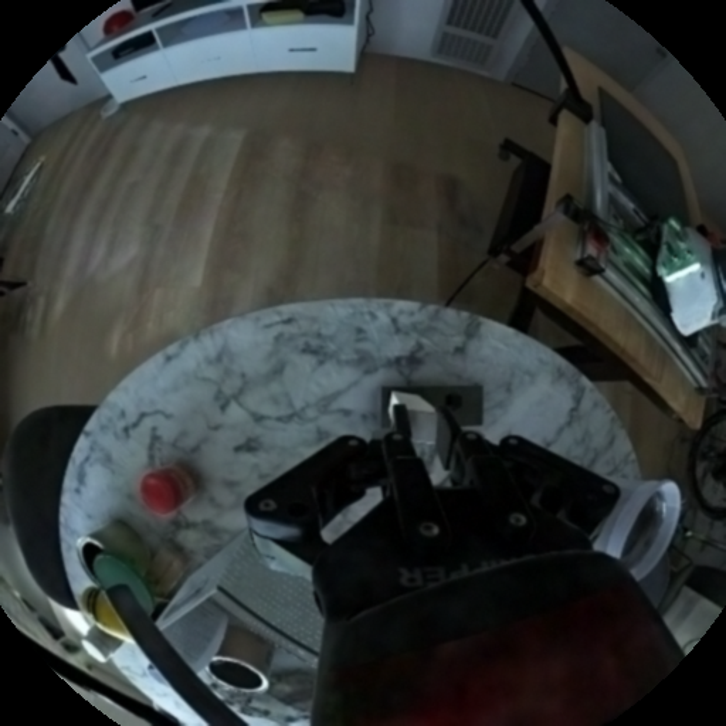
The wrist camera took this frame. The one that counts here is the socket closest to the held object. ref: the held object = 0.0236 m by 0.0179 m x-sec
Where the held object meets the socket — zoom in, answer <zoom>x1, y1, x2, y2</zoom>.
<zoom>330, 340, 480, 490</zoom>
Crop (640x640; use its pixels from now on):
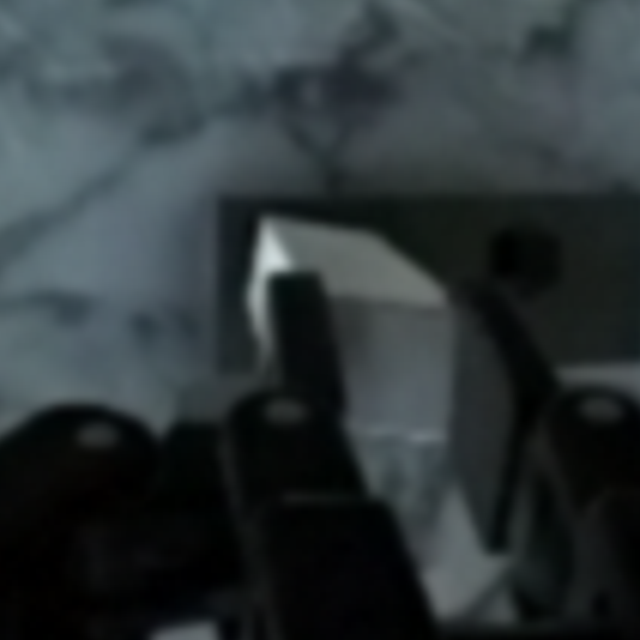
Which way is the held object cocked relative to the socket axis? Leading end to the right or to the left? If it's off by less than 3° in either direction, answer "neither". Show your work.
Leading end at (311, 268)
50 mm back along its center line: (341, 310)
If it were straight, that would be at (372, 285)
The difference has a component of 30.4 px to the left
At about 5.93 px/mm, that's 30.4 / 5.93 = 5.1 mm
Its back end leans asin(5.1 / 50) = 6° that way, so its leading end points to the right
Answer: Right
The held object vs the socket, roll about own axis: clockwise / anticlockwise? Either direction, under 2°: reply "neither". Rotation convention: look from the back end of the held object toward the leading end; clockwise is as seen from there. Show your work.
Across its leading end, its midline runs from (254, 258) to (368, 276)
Matched to the socket, that would run from (253, 268) to (369, 267)
So it's rolled about 9° clockwise
Answer: Clockwise
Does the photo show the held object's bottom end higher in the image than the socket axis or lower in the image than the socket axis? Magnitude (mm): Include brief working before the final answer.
Leading end at (311, 268), socket at (306, 264)
Gap along the axis ≈ 6.0 mm
Pushed straight in, it lands at (305, 266)
Its miss has a component of 1.8 px toward the bottom of the picture
Scale that way ≈ 4.82 px/mm
Offset = 1.8 / 4.82 = 0.4 mm
Answer: Lower, 0.4 mm
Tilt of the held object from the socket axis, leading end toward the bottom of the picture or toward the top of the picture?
Up
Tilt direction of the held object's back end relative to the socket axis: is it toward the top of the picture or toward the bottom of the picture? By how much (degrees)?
Down, 5°
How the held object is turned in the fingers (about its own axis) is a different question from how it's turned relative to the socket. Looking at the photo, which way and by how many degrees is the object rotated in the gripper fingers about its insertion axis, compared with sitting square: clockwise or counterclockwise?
clockwise, 7°
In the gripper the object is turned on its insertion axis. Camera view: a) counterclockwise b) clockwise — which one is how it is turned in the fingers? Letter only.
b
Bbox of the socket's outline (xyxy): [247, 218, 363, 310]
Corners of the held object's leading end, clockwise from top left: (261, 215), (376, 233), (360, 319), (246, 302)
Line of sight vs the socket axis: 12°
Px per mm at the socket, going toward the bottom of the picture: 4.8
